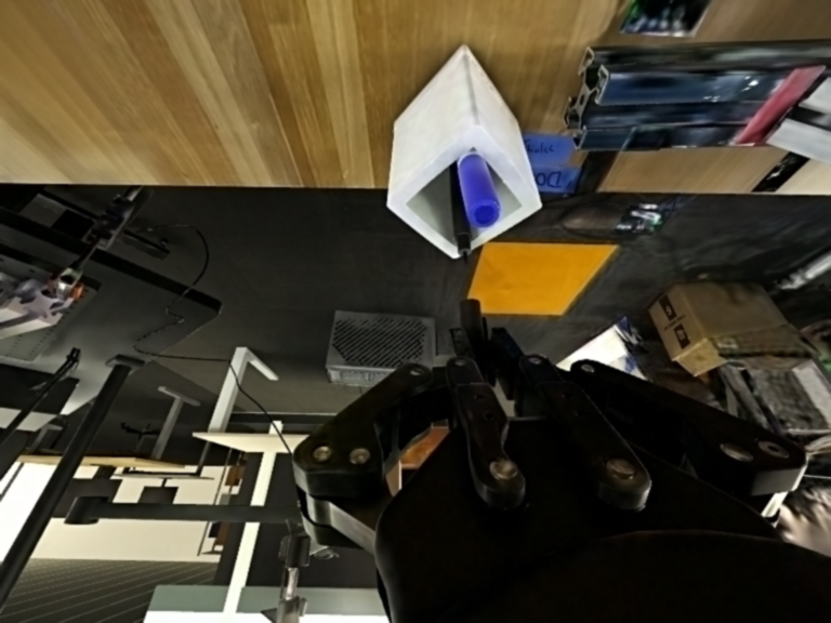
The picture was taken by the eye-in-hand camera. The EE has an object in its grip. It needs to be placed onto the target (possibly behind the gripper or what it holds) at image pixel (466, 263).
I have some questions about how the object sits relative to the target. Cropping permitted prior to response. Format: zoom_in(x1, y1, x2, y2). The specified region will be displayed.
zoom_in(420, 250, 530, 360)
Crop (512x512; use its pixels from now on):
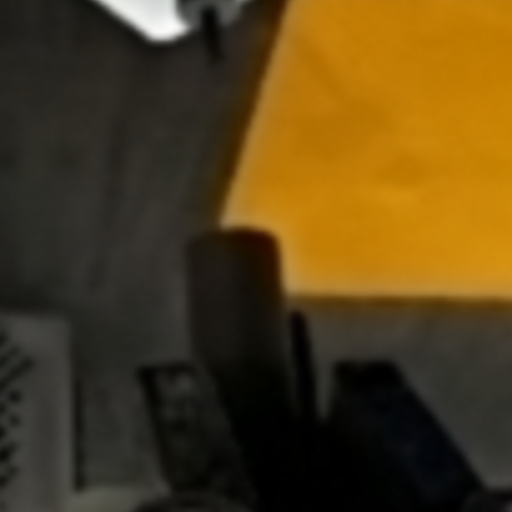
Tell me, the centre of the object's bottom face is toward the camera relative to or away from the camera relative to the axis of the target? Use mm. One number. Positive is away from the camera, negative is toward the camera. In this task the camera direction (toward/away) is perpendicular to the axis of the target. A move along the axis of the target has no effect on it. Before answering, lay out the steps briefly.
Leading end at (230, 246), target at (214, 65)
Gap along the axis ≈ 30.1 mm
Pushed straight on, it lands at (213, 66)
Its miss has a component of 0.9 px away from the camera
Scale that way ≈ 4.7 px/mm
Offset = 0.9 / 4.7 = 0.2 mm
=> 0.2
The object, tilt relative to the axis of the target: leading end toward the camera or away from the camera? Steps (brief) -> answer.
Leading end at (230, 246)
30 mm back along its center line: (252, 475)
If it were straight, that would be at (249, 461)
The difference has a component of 16.9 px away from the camera
At about 3.52 px/mm, that's 16.9 / 3.52 = 4.8 mm
Its tail end leans asin(4.8 / 30) = 9° that way, so its leading end points toward the camera
=> Toward
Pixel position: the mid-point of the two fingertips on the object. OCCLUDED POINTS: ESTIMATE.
(249, 435)
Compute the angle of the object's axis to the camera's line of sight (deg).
66 deg
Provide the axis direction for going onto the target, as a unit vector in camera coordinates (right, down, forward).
[0.02, -0.85, 0.53]
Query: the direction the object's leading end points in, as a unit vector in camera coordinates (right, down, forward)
[-0.02, -0.92, 0.39]
